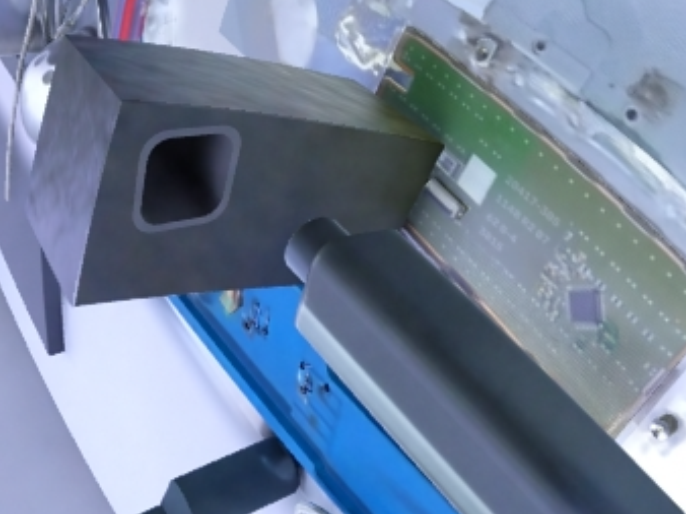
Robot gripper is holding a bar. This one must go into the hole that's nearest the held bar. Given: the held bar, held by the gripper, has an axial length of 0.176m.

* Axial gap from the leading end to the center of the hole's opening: 39.7 mm
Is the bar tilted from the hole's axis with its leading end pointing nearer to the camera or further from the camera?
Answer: Nearer
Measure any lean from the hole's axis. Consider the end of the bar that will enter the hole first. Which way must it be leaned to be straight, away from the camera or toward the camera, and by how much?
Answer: Away from the camera, 1.8°
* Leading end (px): [311, 243]
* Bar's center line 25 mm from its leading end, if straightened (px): [411, 346]
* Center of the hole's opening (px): [186, 179]
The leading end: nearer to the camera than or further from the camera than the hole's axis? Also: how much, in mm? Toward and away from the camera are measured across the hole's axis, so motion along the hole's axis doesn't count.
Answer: Nearer, 5.7 mm
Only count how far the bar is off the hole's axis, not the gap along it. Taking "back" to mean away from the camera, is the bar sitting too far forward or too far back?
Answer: too far forward
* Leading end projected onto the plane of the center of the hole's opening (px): [203, 133]
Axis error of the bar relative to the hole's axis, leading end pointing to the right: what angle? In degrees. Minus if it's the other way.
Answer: -0.2
